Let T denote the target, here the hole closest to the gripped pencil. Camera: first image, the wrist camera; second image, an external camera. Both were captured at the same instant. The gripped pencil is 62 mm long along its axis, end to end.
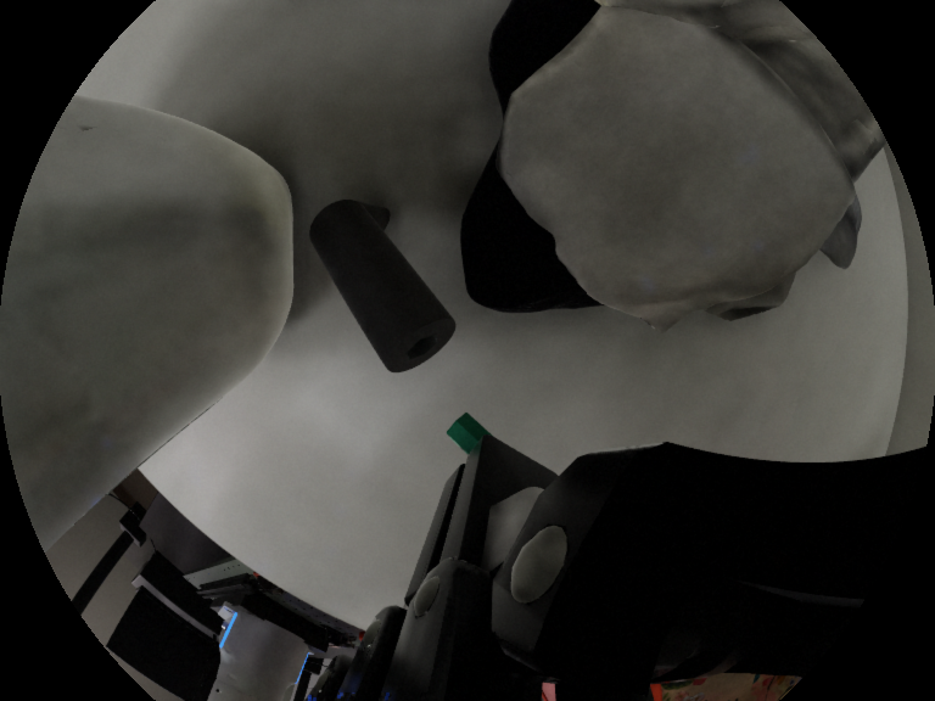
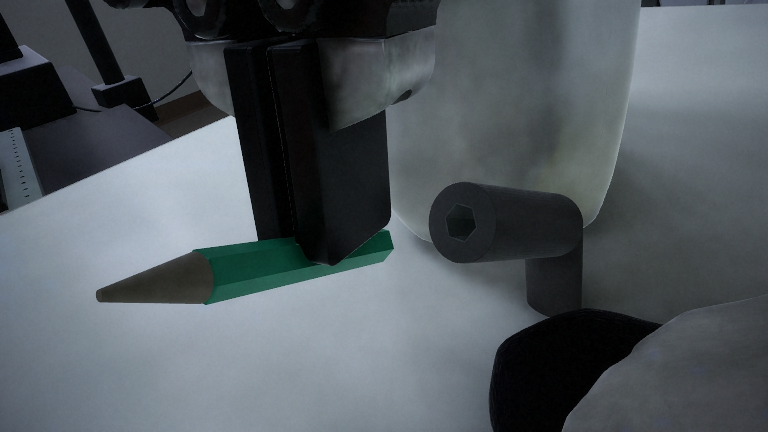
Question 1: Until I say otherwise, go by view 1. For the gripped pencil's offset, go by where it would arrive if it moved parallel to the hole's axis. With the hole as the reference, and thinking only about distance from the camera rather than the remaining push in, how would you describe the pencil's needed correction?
Closer to the camera
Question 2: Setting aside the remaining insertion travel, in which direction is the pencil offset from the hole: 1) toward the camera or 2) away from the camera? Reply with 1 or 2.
2
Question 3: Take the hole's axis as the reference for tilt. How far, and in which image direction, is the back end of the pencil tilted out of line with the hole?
11° to the right
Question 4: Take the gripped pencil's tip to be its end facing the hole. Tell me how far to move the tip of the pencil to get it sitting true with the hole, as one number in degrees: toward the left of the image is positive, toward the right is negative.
-11°
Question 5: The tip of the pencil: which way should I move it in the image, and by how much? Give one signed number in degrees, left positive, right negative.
-11°
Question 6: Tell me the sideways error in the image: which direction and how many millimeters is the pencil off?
Left, 4.2 mm
